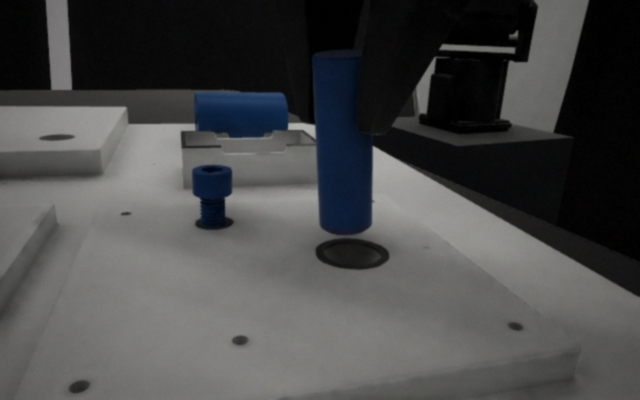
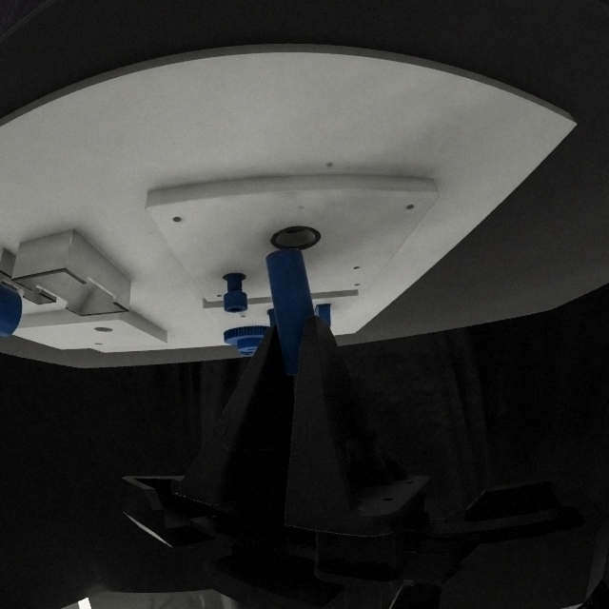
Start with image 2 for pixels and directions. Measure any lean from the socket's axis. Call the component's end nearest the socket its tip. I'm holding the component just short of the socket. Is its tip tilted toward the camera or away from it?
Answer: Toward the camera.

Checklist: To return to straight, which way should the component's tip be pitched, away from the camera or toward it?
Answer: The tip should be pitched 6.5° away from the camera.

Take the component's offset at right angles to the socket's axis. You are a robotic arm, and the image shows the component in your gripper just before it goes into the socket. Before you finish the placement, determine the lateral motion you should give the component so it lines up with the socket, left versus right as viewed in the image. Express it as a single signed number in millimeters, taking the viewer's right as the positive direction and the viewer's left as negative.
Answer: +5.8 mm

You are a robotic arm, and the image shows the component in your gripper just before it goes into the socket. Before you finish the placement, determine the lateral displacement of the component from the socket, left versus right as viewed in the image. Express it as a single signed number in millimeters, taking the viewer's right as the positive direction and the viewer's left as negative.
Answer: -5.8 mm

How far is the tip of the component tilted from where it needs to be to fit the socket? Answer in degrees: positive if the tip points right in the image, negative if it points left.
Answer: -3.9°

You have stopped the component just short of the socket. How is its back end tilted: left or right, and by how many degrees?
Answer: Right, 3.9°

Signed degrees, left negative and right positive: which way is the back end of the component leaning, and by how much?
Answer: +3.9°
